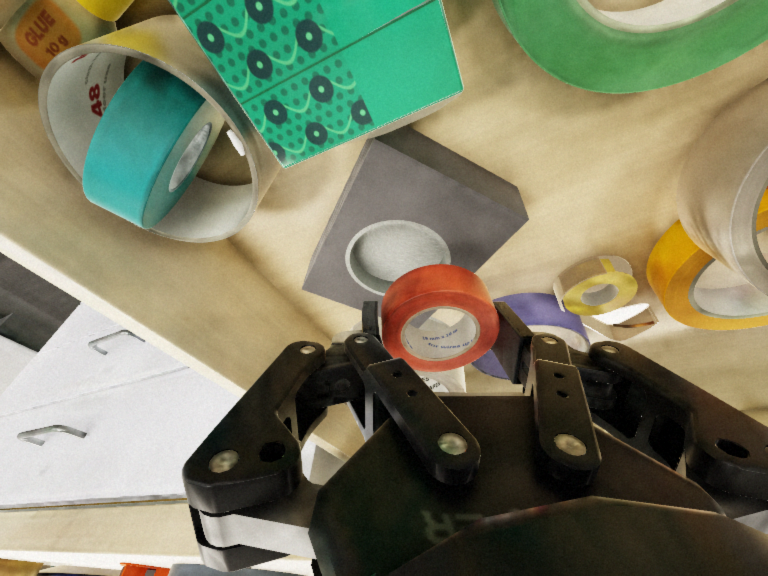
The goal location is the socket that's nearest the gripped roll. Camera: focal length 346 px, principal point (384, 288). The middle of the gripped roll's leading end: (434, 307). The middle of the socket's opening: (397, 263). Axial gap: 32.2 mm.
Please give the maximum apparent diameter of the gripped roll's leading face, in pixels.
109 px
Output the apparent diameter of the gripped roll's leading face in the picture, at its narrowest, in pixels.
79 px
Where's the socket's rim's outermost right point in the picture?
(446, 263)
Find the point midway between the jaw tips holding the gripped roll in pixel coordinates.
(433, 316)
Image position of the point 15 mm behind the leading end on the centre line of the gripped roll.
(438, 329)
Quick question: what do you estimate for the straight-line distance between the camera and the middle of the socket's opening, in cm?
19.6 cm
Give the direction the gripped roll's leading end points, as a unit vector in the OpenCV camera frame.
[-0.01, -0.63, 0.78]
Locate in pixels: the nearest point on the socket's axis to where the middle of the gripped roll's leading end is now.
(395, 307)
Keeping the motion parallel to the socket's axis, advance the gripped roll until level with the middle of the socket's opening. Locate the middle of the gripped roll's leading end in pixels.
(432, 263)
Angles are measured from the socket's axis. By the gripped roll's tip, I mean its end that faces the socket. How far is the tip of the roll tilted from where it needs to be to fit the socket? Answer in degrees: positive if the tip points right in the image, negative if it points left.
-5°
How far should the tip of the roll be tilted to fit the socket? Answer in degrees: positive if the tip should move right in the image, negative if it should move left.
+5°
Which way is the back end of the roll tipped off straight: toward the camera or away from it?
The back end is tipped toward the camera.
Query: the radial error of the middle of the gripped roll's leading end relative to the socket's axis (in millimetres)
19.7 mm
